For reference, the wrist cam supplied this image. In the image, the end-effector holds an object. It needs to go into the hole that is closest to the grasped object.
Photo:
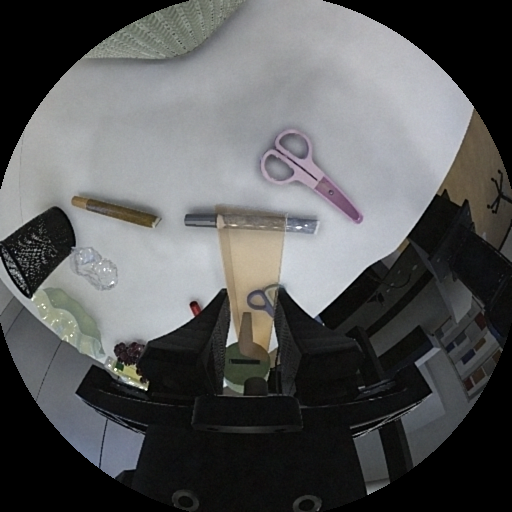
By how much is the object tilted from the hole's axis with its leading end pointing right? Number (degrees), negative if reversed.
1.0
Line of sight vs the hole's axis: 23.9°
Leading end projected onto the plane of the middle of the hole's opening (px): [253, 364]
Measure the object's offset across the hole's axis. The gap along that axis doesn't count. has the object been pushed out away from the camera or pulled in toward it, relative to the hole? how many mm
pulled in toward the camera, 4 mm
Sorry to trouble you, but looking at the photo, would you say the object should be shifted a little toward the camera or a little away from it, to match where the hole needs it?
away
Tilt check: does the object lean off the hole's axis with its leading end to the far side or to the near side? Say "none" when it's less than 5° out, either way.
Far side
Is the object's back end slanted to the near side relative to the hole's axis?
Yes
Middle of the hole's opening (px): [244, 361]
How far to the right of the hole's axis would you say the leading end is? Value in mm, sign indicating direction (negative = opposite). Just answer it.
10
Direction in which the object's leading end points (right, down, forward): [0.00, 0.76, 0.64]
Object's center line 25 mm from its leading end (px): [253, 349]
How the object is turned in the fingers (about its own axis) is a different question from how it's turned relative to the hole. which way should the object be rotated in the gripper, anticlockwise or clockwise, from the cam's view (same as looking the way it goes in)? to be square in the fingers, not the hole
anticlockwise
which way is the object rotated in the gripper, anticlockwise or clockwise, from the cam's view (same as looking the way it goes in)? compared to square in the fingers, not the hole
clockwise
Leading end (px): [253, 357]
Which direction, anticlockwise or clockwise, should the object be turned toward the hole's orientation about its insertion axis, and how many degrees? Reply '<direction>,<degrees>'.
anticlockwise,17.9
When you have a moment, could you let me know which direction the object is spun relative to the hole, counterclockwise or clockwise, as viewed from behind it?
Clockwise
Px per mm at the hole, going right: 0.9
